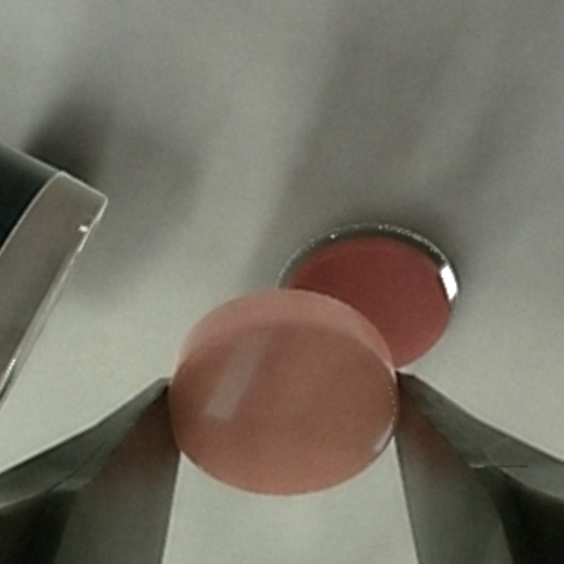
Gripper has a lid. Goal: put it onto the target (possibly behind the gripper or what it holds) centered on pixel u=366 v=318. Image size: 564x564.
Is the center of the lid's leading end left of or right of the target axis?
Left
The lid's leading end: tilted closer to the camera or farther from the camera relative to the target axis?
Farther
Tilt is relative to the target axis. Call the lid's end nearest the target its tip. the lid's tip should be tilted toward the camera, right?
yes
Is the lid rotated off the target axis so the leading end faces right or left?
Left
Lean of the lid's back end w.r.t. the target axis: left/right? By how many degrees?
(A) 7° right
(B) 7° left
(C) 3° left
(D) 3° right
D
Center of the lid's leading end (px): (284, 383)
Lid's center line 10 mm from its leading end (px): (284, 409)
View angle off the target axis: 41°
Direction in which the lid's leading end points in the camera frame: [-0.03, -0.53, 0.85]
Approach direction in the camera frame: [0.01, -0.65, 0.76]
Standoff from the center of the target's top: 26.1 mm
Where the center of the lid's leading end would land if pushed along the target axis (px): (288, 316)
